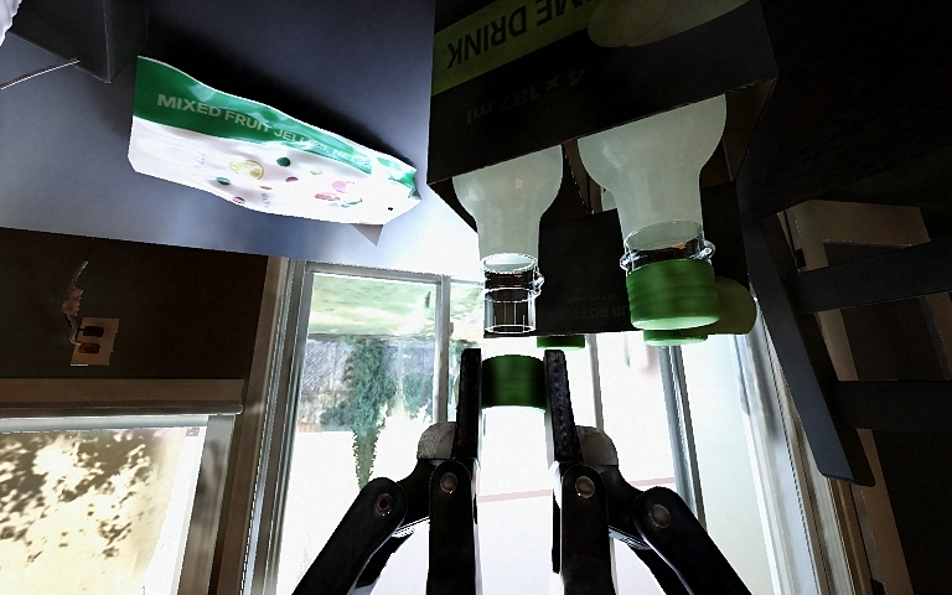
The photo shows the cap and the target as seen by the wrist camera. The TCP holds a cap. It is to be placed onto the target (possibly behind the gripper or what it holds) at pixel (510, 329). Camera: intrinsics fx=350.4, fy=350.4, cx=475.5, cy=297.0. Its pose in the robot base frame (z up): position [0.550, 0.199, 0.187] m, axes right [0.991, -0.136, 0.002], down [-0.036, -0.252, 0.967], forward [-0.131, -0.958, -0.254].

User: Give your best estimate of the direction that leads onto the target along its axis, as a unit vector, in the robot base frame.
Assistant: [0.00, 0.00, -1.00]
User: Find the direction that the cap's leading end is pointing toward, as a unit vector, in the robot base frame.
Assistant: [0.00, -0.23, -0.97]
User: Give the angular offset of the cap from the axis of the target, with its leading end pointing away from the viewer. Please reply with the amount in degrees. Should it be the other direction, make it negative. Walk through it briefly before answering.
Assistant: If it were straight, the cap would be seen about 86° from end-on
It's seen about 73° from end-on
Its back end leans 86 - 73 = 13° toward the viewer, so its leading end points away from the viewer
=> 13
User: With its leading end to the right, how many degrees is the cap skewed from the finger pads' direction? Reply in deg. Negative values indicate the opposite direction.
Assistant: 0
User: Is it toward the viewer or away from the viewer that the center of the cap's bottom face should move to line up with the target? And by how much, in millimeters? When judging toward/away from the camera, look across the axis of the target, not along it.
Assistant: Unclear from this view: somewhere between 9.0 mm toward and 4.0 mm away. A closer look or another angle would help.
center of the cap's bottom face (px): (512, 364)
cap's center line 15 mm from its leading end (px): (513, 404)
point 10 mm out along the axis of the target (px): (510, 354)
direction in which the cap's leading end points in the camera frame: [0.03, -0.88, 0.47]
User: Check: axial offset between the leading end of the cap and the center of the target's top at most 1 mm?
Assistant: no
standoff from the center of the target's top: 13.6 mm
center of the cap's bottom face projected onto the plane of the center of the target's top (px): (511, 329)
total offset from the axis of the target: 0.7 mm
